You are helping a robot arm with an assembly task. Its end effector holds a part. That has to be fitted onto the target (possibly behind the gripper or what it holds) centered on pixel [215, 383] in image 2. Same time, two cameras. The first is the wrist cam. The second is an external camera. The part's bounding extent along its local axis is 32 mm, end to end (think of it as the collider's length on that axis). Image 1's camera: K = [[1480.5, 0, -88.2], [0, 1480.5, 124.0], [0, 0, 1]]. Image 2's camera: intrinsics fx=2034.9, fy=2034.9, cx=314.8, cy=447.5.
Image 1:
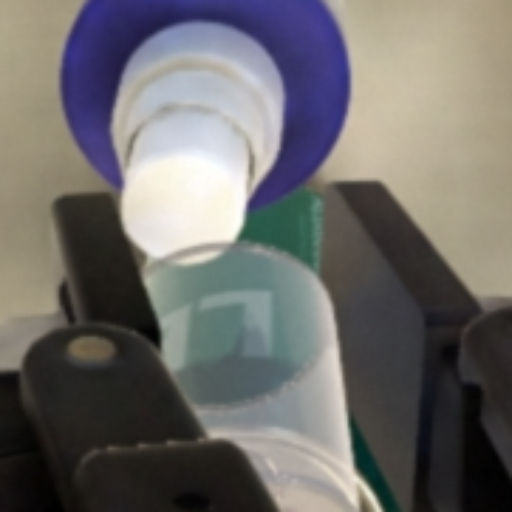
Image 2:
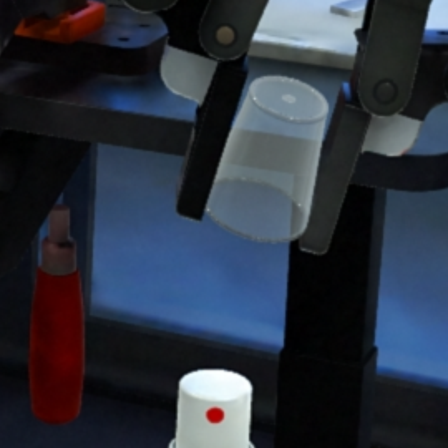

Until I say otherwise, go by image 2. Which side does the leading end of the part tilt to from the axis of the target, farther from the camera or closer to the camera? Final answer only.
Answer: Farther

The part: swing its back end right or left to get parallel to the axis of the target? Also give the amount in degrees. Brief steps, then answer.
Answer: Leading end at (254, 210)
30 mm back along its center line: (287, 103)
If it were straight, that would be at (262, 87)
The difference has a component of 25.6 px right
At about 4.36 px/mm, that's 25.6 / 4.36 = 5.9 mm
Its back end leans asin(5.9 / 30) = 11° that way, so its leading end points left
Final answer: Left, 11°

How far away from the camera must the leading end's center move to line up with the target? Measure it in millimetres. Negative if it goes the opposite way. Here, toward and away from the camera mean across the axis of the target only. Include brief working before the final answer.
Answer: Image 2: leading end at (254, 210), target at (215, 383)
Image 1: leading end at (218, 328), target at (181, 211)
Let g be the gap along the axis, d the offset away from image 2's camera, and s the offset to the right in image 2
s ≈ 6.9 mm
In image 2 it looks 41.3 mm out along the axis: 0.91 g + 0.41 d = 41.3
In image 1 it looks 12.5 mm out along the axis: 0.42 g - 0.9 d - 0.11 s = 12.5
Solving: g = 43.0 mm, d = 5.3 mm
Final answer: -5.3

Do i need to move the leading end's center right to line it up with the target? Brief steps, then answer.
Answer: Leading end at (254, 210), target at (215, 383)
Gap along the axis ≈ 43.0 mm
Pushed straight on, it lands at (244, 375)
Its miss has a component of 28.3 px right
Scale that way ≈ 4.09 px/mm
Offset = 28.3 / 4.09 = 6.9 mm
Final answer: No
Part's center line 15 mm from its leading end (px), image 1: (239, 422)
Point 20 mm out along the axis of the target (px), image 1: (171, 275)
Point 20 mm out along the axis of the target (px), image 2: (219, 307)
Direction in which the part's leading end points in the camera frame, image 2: [-0.27, 0.75, 0.61]
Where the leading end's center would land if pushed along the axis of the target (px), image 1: (232, 179)

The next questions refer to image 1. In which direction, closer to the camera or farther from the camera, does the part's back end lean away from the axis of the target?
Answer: Farther

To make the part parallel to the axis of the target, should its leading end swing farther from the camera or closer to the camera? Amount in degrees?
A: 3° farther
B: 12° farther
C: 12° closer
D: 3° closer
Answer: B

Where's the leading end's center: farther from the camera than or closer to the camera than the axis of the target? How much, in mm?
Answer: Closer, 6.0 mm

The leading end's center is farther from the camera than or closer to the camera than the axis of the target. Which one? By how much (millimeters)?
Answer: Closer, 6.0 mm
